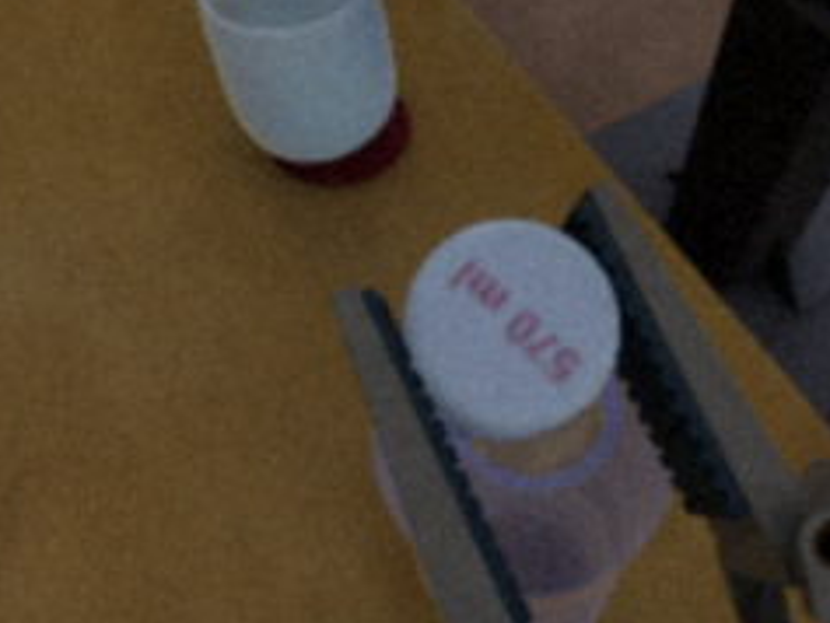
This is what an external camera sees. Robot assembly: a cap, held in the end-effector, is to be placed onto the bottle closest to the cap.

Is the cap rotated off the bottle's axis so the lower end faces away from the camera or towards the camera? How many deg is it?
17.8° away
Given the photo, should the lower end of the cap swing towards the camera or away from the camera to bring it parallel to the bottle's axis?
Towards
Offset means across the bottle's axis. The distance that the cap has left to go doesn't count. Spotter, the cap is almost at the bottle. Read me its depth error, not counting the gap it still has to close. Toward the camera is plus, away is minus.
-2.5 mm
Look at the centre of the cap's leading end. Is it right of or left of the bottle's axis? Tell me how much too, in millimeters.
5.5 mm left
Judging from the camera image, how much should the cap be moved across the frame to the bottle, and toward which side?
5.5 mm toward the right
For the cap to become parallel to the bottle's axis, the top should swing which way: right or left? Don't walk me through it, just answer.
Left
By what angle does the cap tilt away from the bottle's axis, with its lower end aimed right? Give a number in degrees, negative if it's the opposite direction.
-8.1
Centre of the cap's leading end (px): (499, 343)
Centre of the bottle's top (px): (529, 373)
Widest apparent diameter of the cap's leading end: 192 px
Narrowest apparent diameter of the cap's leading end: 187 px
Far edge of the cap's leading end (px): (504, 251)
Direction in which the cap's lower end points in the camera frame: [-0.16, 0.20, 0.97]
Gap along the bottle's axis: 6.9 mm
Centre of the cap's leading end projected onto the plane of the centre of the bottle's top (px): (499, 361)
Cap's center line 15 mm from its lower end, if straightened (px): (498, 300)
